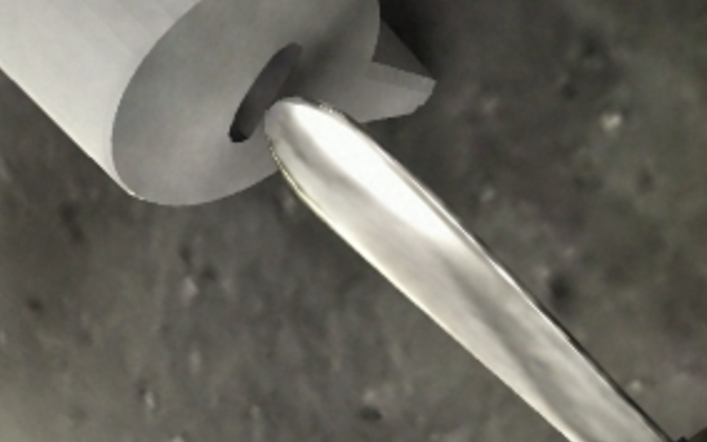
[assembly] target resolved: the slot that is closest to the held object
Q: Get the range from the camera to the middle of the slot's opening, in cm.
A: 9.0 cm

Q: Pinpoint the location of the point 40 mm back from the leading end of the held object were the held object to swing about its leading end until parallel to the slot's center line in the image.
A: (517, 370)

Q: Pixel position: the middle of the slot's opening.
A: (261, 95)

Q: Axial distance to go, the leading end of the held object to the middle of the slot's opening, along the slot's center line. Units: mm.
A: 1 mm

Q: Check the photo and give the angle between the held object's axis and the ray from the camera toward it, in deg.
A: 62.7 degrees

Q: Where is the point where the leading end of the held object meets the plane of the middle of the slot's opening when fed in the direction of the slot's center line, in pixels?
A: (265, 104)

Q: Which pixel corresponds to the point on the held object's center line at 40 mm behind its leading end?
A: (534, 352)

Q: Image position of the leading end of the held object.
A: (272, 112)

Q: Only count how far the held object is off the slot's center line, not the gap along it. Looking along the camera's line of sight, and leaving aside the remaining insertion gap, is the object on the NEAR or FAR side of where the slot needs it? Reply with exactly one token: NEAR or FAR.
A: FAR

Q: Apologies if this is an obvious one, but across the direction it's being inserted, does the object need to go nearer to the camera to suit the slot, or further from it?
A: nearer

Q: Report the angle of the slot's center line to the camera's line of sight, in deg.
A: 63.0 degrees

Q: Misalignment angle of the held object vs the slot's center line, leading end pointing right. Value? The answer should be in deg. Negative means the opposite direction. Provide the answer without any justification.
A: -4.2

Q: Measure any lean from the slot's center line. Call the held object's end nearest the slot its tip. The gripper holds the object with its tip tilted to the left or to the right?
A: The tip is tilted to the left.

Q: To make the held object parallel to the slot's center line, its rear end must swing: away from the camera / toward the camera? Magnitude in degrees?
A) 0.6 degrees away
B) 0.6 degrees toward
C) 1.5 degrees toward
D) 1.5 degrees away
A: D

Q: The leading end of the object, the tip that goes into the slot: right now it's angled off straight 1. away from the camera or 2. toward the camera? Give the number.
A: 1
